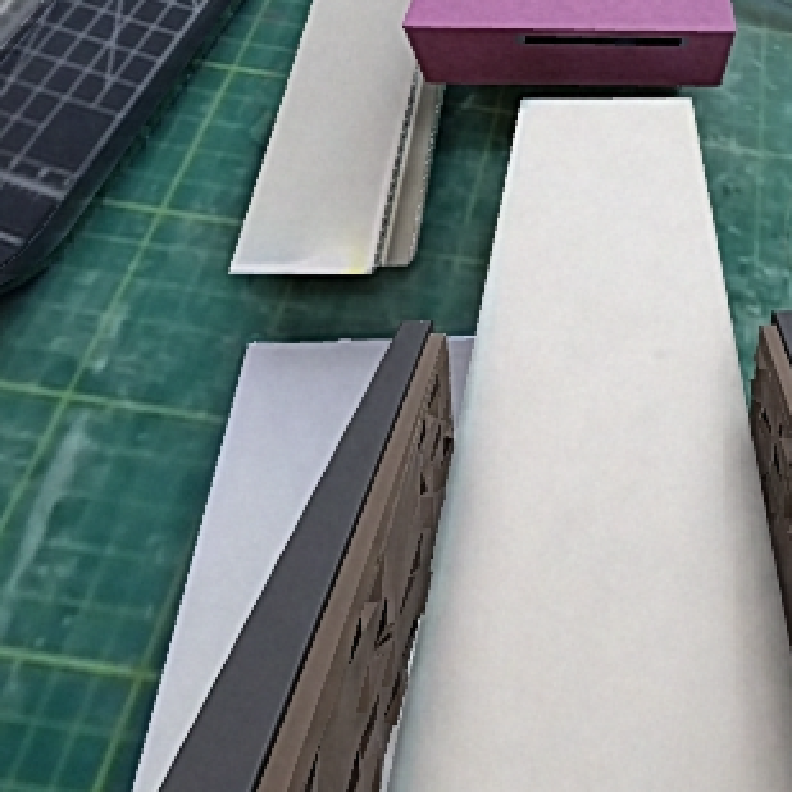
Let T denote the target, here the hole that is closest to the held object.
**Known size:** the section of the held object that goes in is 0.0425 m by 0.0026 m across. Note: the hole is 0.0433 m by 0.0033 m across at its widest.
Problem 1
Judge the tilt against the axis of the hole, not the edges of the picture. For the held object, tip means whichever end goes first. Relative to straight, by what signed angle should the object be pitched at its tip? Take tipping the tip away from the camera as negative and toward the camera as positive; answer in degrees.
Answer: +14°
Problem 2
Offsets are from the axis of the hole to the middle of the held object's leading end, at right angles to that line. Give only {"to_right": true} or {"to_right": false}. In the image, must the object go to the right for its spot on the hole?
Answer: {"to_right": false}
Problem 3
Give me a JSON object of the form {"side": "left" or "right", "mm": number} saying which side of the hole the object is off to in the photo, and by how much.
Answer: {"side": "right", "mm": 1.6}
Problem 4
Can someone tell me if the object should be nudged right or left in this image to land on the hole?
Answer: It should be nudged left.
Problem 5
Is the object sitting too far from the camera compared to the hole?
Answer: Yes
